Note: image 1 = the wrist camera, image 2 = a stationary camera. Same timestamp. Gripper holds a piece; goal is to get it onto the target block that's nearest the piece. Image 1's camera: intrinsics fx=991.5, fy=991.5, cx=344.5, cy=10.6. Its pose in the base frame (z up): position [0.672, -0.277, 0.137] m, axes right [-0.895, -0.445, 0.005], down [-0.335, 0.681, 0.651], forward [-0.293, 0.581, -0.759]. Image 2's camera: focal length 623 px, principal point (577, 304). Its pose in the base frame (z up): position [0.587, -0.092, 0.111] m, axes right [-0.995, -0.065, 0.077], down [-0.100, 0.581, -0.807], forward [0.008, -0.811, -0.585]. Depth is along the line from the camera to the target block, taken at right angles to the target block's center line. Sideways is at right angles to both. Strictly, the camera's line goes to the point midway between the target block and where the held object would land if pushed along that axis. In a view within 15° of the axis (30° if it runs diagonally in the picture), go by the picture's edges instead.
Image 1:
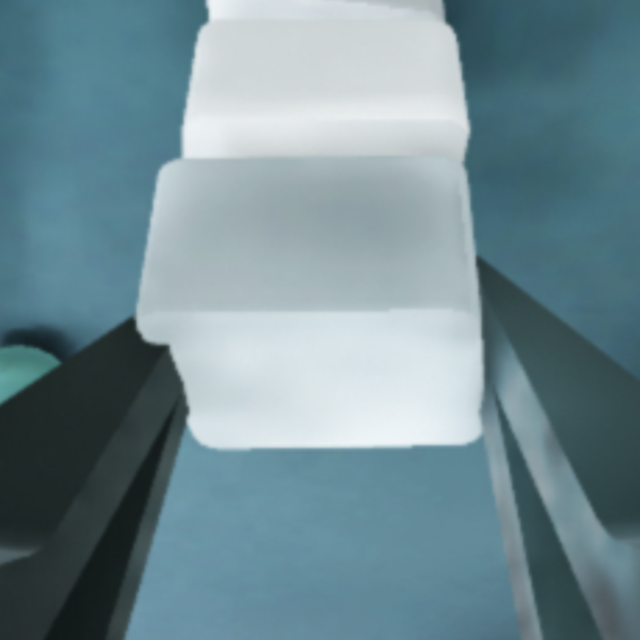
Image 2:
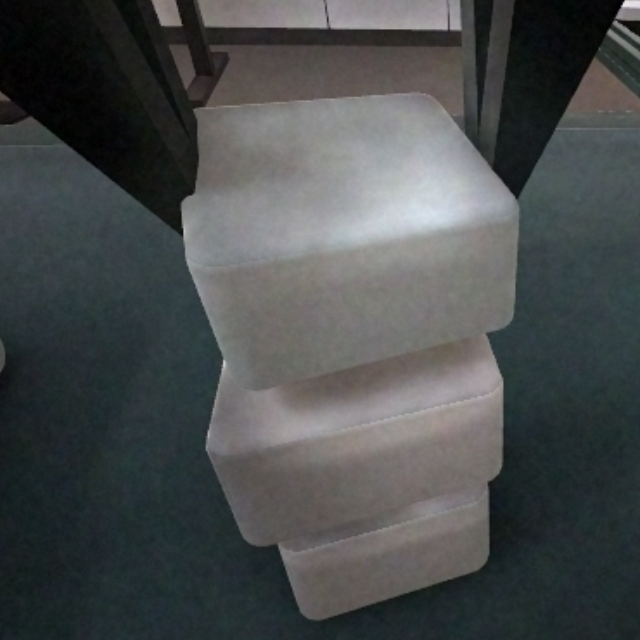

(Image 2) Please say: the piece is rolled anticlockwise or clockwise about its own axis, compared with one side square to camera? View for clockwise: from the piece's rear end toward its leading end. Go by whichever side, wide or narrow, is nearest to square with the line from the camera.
anticlockwise
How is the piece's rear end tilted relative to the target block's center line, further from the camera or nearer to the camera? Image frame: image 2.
nearer
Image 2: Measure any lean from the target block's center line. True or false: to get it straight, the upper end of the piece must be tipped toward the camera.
False
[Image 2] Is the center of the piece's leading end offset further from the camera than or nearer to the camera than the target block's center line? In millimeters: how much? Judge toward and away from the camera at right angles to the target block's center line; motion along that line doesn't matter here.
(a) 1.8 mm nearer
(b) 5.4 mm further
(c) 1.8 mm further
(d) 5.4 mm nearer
b
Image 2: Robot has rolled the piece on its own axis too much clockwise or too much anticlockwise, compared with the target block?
anticlockwise
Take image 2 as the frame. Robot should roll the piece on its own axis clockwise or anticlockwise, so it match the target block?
clockwise
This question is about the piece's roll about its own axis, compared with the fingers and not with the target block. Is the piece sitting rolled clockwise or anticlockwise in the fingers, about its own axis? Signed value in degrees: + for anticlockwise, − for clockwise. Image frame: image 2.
6.2
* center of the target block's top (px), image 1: (316, 213)
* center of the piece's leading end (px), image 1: (327, 235)
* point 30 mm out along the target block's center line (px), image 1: (312, 405)
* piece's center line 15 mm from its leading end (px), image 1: (325, 337)
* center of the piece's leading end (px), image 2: (358, 275)
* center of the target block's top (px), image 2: (357, 335)
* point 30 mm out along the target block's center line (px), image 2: (328, 162)
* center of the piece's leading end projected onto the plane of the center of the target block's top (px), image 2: (364, 314)
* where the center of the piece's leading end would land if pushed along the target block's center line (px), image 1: (328, 190)
